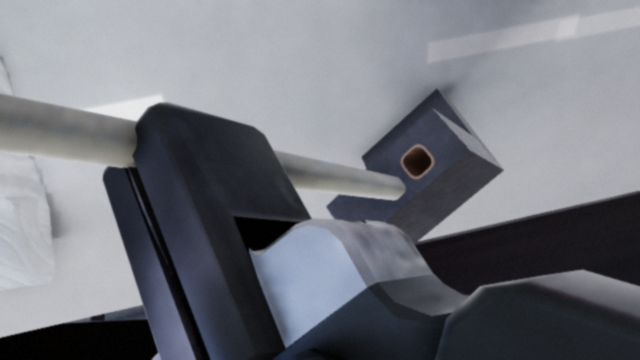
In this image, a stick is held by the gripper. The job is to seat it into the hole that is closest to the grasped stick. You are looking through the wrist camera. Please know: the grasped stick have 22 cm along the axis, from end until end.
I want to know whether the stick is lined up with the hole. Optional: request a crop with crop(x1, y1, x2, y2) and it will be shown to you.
crop(330, 110, 490, 270)
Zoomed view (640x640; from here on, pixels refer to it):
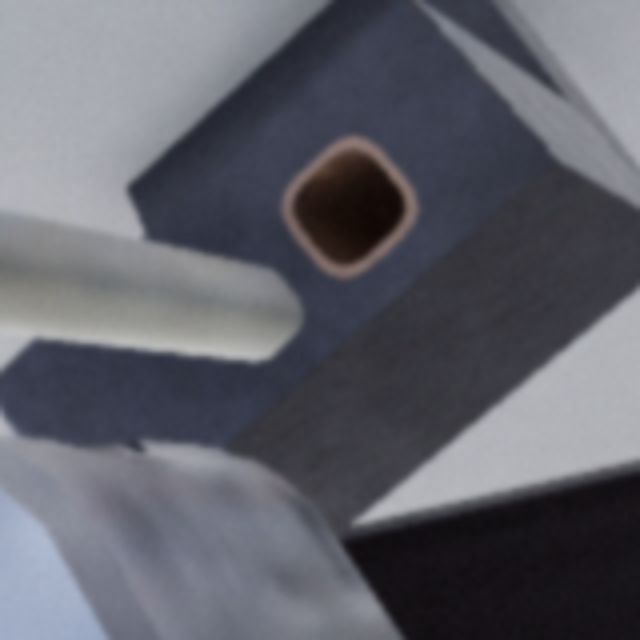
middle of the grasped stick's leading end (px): [265, 315]
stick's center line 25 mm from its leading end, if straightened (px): [97, 280]
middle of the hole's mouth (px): [348, 207]
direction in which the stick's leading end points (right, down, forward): [0.57, 0.09, 0.81]
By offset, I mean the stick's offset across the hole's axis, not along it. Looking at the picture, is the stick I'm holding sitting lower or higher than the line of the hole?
lower
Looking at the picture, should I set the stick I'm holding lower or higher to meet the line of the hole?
higher
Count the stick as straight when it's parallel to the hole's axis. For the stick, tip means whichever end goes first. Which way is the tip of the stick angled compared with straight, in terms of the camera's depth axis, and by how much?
Toward the camera, 3°
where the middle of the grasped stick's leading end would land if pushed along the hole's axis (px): [315, 325]
